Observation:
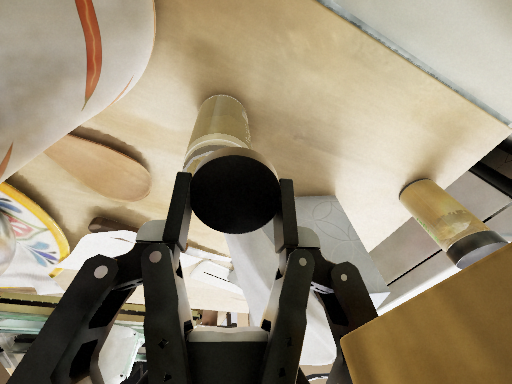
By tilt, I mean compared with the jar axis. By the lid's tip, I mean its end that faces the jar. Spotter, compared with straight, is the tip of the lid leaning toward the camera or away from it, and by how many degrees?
Away from the camera, 10°

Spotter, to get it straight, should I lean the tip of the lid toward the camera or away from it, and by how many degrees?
Toward the camera, 10°

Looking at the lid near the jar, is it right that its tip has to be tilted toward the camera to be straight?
Yes

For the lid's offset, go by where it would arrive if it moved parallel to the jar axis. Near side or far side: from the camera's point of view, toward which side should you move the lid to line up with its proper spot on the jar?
Far side

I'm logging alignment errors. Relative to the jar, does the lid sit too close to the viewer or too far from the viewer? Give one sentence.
It sits too close to the viewer.

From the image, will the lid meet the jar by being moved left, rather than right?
Yes

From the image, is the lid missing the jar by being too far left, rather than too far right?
No

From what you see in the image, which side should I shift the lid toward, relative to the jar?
The left

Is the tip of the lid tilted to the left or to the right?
The tip is tilted to the right.

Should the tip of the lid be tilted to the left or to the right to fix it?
The tip should be tilted to the left.

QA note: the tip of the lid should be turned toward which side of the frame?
Left
